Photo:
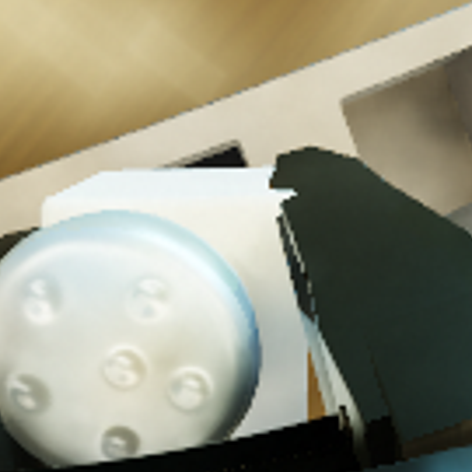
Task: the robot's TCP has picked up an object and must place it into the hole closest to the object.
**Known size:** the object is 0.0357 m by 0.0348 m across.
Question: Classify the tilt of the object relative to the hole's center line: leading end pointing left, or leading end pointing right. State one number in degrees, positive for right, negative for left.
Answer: -1
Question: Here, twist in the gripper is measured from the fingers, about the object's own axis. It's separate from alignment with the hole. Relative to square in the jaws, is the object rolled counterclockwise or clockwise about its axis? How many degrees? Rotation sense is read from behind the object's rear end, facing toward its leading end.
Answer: 13° clockwise
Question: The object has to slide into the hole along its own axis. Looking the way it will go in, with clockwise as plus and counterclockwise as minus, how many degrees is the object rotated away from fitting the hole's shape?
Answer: +19°
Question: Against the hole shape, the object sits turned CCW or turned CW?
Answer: CW
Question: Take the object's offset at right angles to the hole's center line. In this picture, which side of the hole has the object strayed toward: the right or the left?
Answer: It has strayed toward the right.
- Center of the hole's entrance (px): (181, 257)
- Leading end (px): (192, 261)
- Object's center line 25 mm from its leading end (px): (184, 286)
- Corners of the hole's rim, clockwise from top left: (62, 201), (238, 137), (304, 309), (127, 370)
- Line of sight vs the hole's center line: 9°
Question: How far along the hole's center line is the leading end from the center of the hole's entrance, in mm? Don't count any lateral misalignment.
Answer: Can't tell exactly from nearly end-on: probably 0 to 13 mm. A side view would help.
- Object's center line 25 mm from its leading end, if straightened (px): (181, 283)
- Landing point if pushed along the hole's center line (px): (192, 260)
